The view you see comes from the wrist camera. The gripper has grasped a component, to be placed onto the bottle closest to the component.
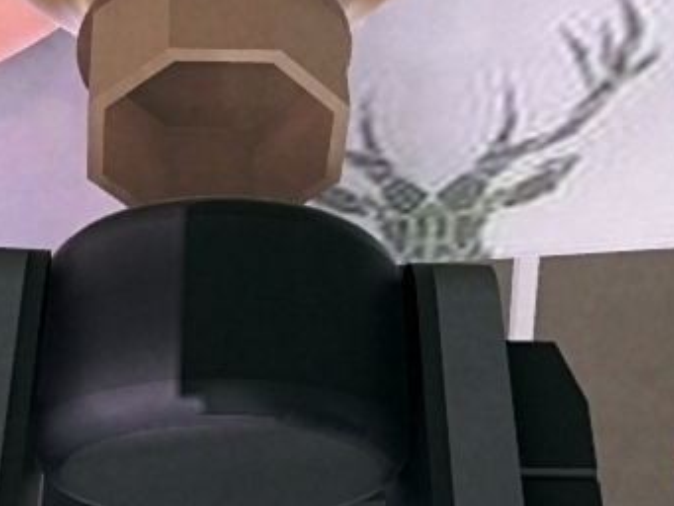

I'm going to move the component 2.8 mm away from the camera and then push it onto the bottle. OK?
Not yet. That move goes the wrong way. Swing the component's rear end 2.3° right and 15.4° toward the camera, pivoting on its leading end. Shift the component 2.8 mm toward the camera. Then slide it straight on.
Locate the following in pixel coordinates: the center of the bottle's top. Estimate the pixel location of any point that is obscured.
(215, 144)
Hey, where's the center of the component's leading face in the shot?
(224, 263)
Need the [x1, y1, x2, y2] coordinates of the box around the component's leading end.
[49, 185, 397, 329]
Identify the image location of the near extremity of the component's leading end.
(220, 185)
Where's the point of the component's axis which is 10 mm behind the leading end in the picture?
(222, 380)
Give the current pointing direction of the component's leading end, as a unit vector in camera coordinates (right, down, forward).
[-0.01, -0.80, 0.61]
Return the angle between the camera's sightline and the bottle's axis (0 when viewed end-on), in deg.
47.1
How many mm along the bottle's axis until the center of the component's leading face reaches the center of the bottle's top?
11.0 mm
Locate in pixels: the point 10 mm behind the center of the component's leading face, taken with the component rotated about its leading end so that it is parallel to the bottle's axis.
(227, 363)
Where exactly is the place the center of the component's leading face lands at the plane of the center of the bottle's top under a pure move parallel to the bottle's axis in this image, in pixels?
(222, 165)
